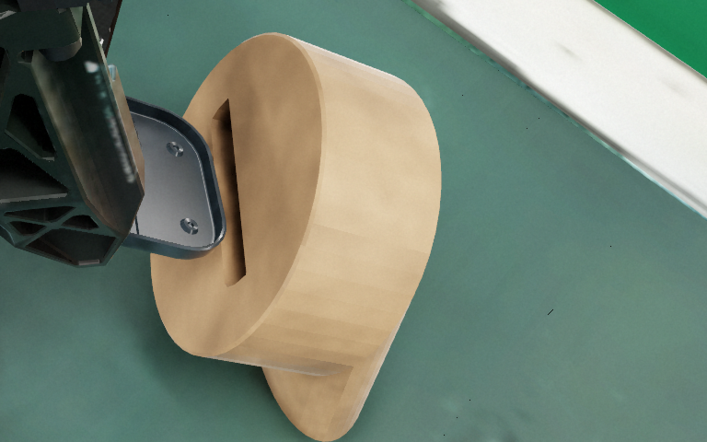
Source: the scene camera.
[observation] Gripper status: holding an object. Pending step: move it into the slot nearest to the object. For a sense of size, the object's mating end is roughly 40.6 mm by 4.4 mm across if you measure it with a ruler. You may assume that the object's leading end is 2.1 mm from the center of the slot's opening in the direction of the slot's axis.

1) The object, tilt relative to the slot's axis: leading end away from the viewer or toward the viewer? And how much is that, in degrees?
0 deg
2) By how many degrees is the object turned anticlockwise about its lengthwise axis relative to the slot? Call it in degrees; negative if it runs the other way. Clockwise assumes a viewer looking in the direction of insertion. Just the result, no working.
10
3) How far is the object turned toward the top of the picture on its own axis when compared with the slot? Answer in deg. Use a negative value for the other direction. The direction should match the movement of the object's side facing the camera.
10
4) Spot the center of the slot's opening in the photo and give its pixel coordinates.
(227, 191)
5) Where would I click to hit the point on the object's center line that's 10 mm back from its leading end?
(171, 181)
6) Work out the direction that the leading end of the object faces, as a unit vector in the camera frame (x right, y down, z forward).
[0.80, 0.23, 0.56]
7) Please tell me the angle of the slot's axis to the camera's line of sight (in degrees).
62
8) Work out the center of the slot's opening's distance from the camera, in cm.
22.9 cm
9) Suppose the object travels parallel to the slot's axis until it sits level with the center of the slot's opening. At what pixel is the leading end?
(223, 195)
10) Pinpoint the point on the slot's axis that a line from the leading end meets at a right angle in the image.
(218, 188)
